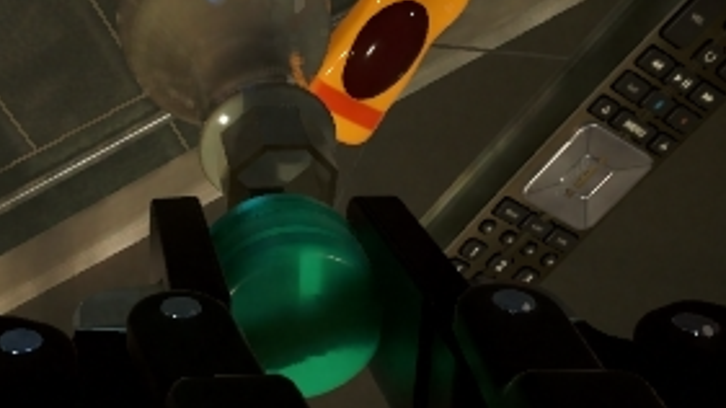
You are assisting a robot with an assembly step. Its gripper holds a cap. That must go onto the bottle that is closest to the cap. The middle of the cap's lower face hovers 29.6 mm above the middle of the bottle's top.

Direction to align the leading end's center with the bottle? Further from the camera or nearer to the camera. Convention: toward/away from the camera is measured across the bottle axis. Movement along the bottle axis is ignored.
further

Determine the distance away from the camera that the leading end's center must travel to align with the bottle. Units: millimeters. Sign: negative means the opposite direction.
8.1

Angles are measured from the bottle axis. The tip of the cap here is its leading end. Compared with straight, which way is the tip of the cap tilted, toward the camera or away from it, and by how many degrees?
Away from the camera, 8°
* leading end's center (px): [276, 267]
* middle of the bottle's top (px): [282, 190]
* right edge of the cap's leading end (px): [358, 241]
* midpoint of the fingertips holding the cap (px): [270, 251]
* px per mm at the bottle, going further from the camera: 4.5
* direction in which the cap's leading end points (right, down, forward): [-0.05, -0.44, 0.90]
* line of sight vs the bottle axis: 36°
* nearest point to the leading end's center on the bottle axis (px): [318, 296]
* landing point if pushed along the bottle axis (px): [245, 162]
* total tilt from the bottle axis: 8°
